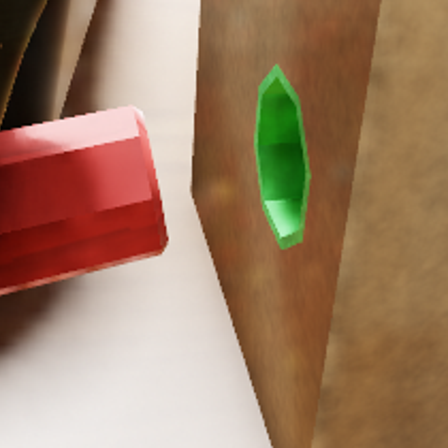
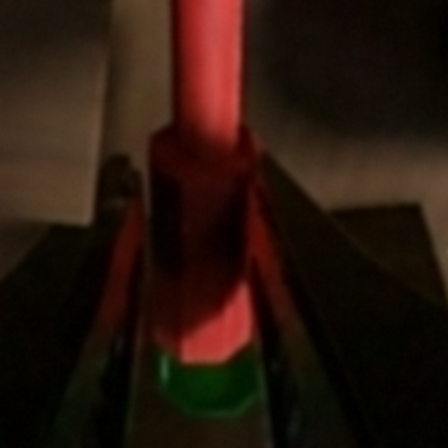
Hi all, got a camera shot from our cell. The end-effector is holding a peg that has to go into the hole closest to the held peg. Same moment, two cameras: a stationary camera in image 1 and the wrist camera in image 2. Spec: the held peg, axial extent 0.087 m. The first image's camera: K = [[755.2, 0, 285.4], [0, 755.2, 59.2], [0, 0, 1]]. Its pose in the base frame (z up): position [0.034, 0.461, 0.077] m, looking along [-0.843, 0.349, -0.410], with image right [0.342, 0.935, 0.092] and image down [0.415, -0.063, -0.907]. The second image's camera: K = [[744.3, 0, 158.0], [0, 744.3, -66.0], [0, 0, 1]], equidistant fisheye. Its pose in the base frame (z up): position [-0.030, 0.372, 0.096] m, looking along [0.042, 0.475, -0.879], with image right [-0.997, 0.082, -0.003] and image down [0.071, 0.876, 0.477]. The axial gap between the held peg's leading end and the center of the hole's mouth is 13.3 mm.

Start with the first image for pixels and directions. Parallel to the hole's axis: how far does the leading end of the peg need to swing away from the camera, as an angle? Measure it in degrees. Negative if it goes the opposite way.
6

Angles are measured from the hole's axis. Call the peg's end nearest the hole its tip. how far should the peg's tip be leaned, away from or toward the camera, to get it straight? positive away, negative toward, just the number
+6°
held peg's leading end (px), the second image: (201, 330)
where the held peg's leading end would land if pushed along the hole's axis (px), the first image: (284, 167)
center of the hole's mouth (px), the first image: (279, 157)
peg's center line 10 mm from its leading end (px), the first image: (50, 202)
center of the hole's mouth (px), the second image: (212, 368)
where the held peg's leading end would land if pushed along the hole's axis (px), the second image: (200, 369)
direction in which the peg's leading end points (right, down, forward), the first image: [0.96, -0.19, 0.23]

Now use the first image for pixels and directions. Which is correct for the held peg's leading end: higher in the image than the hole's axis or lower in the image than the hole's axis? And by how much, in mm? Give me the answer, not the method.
lower, 1 mm

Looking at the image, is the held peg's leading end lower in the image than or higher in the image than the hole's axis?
lower
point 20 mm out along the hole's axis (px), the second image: (216, 306)
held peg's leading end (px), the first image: (155, 178)

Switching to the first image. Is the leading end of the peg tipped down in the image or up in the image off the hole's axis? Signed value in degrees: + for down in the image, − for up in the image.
-8

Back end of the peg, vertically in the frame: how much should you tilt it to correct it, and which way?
8°, up

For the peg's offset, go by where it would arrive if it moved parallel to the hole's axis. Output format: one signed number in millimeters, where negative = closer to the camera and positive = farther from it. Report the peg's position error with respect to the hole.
-2

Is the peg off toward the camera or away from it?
toward

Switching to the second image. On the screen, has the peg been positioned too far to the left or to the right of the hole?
It has been positioned too far to the left.

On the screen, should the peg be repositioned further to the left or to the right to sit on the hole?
It should be repositioned further to the right.
